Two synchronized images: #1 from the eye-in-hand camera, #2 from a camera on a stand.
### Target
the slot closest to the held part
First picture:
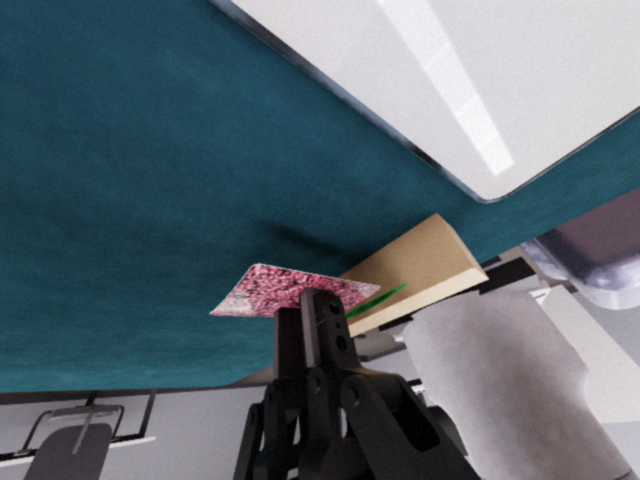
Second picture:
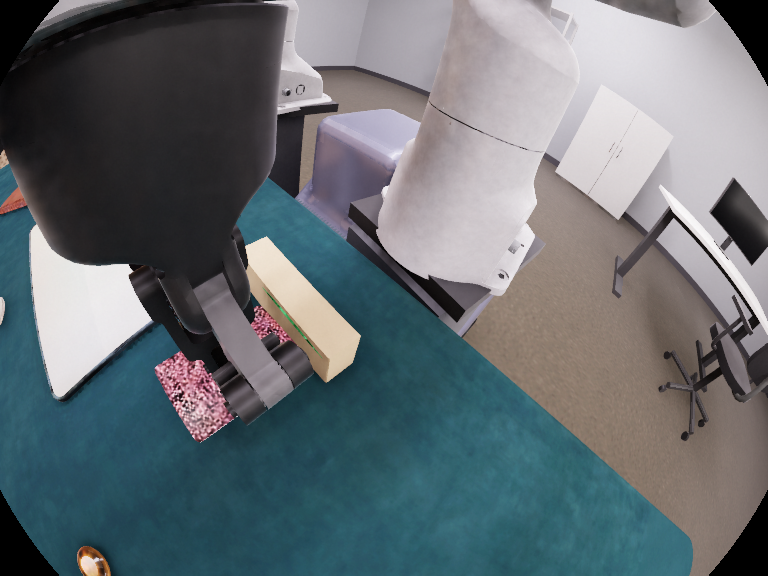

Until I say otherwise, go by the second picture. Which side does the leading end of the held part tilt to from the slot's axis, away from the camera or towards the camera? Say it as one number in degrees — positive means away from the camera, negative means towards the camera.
6

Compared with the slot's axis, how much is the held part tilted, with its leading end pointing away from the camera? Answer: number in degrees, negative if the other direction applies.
6
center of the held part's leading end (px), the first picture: [352, 305]
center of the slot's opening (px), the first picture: [364, 307]
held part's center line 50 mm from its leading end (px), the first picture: [293, 300]
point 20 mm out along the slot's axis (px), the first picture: [345, 303]
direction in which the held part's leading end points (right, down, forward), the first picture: [0.76, 0.24, 0.60]
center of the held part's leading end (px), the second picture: [284, 331]
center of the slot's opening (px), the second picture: [289, 318]
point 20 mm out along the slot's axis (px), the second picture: [264, 334]
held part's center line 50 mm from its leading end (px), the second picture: [221, 371]
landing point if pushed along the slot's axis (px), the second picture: [293, 325]
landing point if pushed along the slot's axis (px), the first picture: [359, 307]

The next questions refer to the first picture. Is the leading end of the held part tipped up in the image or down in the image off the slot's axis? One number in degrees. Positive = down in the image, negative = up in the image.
-6

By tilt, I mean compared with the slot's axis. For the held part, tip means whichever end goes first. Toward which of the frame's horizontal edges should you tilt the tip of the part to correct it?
Toward the bottom edge
